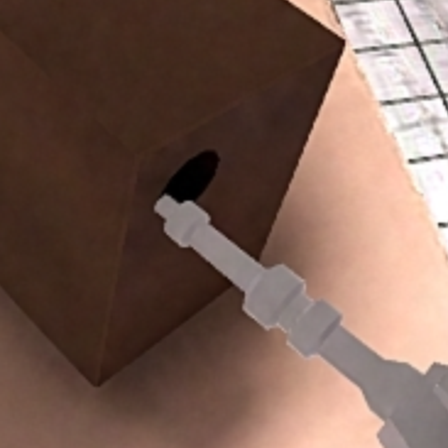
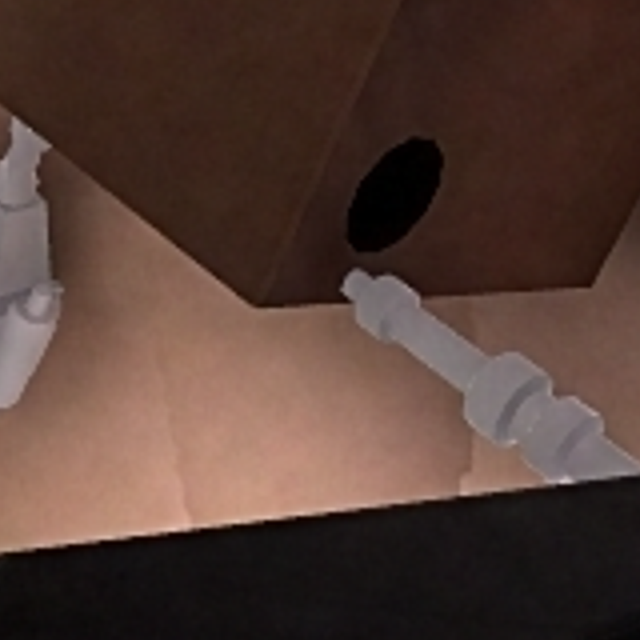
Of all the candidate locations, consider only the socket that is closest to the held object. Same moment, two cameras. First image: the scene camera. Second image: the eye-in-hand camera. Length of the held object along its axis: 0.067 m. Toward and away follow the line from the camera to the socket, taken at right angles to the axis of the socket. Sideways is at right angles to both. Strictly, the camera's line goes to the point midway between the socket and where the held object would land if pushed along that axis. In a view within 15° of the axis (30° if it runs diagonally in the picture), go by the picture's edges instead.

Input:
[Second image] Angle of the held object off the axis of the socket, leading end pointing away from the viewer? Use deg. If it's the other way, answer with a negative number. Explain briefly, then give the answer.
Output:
If it were straight, the held object would be seen about 60° from end-on
It's seen about 59° from end-on
Its back end leans 60 - 59 = 1° toward the viewer, so its leading end points away from the viewer
Answer: 1

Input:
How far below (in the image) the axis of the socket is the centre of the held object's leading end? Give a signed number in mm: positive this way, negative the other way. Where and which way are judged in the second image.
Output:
7.0
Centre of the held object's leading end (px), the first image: (161, 202)
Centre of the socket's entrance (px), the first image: (188, 185)
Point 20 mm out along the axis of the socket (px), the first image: (319, 297)
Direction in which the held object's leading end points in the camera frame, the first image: [-0.76, -0.55, 0.35]
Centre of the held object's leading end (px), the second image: (352, 282)
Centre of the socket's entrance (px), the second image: (395, 196)
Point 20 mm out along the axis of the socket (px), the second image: (594, 342)
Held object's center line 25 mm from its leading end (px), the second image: (603, 470)
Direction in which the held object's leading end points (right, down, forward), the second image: [-0.74, -0.54, 0.40]
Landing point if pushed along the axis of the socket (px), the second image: (337, 270)
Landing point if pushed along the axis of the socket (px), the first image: (151, 193)

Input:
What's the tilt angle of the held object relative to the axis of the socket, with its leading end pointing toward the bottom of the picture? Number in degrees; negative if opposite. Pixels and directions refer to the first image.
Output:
2

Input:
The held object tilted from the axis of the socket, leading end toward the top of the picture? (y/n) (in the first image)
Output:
No
